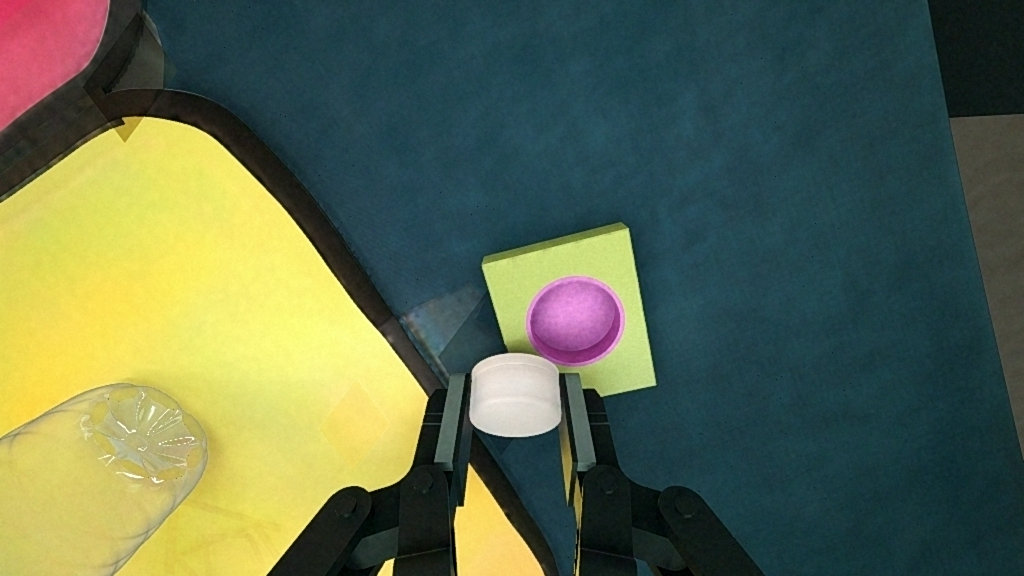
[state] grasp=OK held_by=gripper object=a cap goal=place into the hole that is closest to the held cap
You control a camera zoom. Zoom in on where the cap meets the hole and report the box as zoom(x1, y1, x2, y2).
zoom(350, 180, 700, 530)
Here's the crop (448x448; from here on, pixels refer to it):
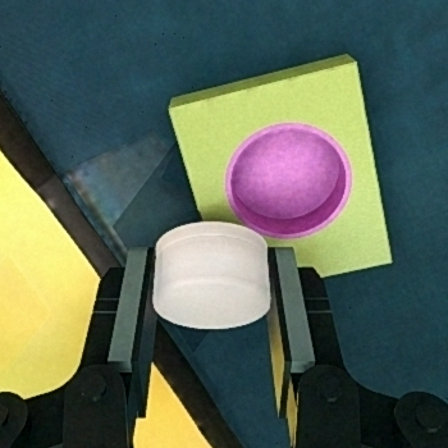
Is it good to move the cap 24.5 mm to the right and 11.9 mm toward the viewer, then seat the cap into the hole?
Not yet. Tilt the cap's rear end 3° to the right and 31° toward the viewer, pivoting on its leading end. Then make that move, and slide it straight in.
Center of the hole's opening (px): (288, 183)
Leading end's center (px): (211, 250)
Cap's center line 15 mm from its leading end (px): (211, 301)
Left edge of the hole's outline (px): (231, 189)
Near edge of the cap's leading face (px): (202, 221)
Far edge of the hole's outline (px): (293, 233)
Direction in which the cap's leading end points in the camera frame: [0.00, -0.77, 0.64]
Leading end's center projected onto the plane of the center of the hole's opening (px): (212, 227)
